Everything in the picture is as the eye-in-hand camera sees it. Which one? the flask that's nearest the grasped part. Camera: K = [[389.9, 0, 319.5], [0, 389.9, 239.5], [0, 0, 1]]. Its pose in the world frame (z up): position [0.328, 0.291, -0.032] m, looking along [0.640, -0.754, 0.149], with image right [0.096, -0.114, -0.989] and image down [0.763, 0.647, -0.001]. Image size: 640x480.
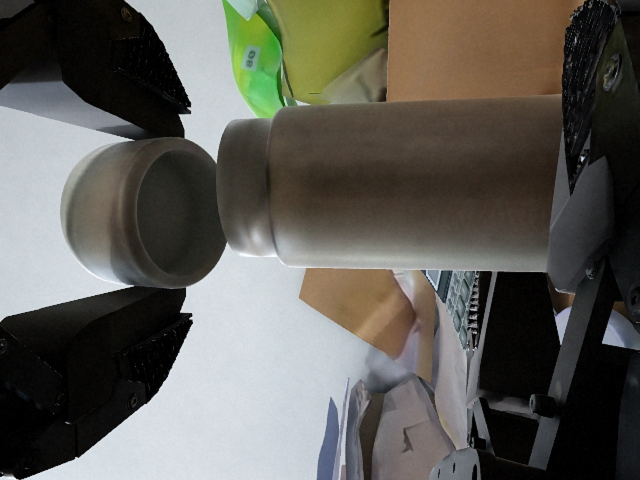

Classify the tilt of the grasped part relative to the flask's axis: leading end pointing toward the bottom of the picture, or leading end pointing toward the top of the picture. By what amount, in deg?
0.0 deg
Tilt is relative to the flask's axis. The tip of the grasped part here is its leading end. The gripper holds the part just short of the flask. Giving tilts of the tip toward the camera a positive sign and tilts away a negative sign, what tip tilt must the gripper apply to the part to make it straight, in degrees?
-14.1°
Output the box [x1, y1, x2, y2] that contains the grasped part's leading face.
[126, 137, 232, 287]
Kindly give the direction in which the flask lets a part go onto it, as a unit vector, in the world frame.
[0.00, 0.00, -1.00]
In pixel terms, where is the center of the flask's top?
[242, 189]
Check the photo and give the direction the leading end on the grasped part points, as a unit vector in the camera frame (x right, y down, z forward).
[0.92, 0.03, -0.38]
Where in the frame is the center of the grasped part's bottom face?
[188, 213]
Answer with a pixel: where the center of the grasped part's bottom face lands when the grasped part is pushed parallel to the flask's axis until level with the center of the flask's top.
[242, 213]
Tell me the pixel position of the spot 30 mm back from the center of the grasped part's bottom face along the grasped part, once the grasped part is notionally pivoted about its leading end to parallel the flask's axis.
[122, 214]
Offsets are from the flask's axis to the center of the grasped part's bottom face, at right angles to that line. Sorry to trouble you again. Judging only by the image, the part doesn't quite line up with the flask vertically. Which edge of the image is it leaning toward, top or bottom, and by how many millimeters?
Bottom, 10 mm
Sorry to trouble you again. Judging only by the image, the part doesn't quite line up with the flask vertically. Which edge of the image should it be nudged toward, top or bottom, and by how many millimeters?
Top, 10 mm
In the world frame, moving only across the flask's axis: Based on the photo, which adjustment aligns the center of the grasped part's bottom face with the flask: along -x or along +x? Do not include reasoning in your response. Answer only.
-x
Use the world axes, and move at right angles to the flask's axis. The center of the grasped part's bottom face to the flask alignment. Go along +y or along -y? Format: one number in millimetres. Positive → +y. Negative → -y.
-6
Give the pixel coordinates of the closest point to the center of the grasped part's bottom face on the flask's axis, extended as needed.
[187, 190]
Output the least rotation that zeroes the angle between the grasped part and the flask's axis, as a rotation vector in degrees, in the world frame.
[-12, -8, 0]
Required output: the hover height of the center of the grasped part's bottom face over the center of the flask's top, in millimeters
23 mm
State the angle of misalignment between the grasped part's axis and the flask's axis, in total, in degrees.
14.1 deg
